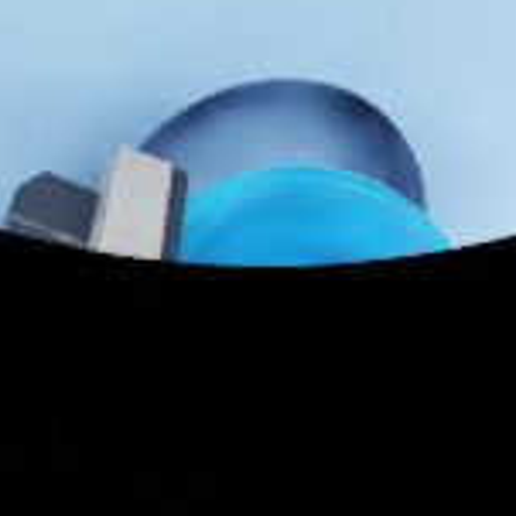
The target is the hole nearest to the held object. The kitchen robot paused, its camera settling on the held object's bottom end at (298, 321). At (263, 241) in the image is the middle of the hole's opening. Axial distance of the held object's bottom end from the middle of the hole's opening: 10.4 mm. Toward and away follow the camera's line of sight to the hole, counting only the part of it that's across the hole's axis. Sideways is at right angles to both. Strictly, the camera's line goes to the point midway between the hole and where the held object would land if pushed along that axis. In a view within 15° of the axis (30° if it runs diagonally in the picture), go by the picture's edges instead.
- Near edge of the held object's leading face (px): (215, 179)
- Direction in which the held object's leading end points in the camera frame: [0.02, -0.48, 0.88]
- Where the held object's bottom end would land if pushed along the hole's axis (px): (263, 267)
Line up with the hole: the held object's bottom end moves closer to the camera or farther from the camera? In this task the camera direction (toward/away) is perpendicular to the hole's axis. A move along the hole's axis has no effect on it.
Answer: Closer
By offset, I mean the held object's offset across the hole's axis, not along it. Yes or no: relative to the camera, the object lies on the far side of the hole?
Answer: Yes
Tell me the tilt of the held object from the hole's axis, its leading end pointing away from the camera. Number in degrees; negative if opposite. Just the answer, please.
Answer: 11
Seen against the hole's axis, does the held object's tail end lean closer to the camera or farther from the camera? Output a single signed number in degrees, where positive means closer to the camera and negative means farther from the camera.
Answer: 11
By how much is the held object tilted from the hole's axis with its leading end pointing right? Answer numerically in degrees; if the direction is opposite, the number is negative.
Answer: 15
